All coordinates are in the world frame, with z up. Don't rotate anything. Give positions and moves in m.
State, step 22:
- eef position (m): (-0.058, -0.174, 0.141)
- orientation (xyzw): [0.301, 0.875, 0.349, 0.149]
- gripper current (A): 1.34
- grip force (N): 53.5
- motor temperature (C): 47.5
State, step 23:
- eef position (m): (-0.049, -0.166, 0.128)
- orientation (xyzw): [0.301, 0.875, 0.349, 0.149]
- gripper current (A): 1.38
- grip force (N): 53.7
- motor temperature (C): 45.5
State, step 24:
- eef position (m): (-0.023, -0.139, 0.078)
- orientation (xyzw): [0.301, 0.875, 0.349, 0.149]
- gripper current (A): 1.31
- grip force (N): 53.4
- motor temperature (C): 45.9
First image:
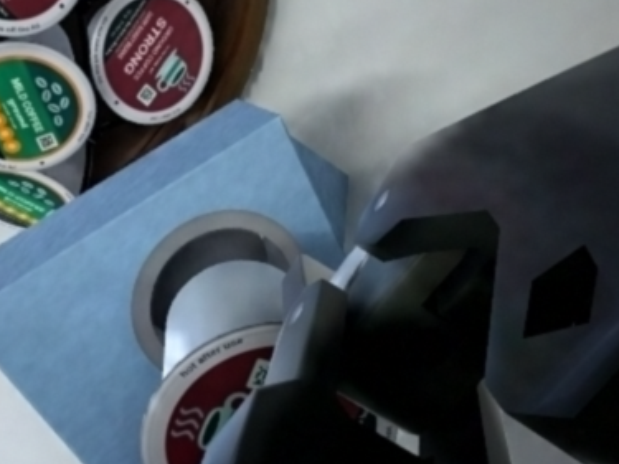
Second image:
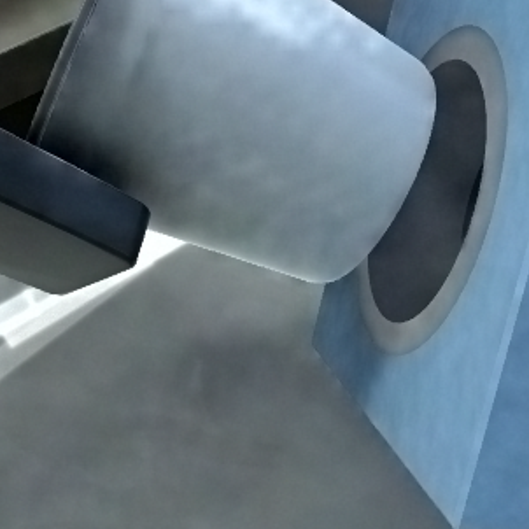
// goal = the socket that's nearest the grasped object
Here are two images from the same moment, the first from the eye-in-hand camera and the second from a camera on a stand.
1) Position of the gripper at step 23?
(-0.049, -0.166, 0.128)
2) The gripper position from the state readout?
(-0.023, -0.139, 0.078)
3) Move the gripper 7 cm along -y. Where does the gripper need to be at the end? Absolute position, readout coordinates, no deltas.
(-0.023, -0.209, 0.078)
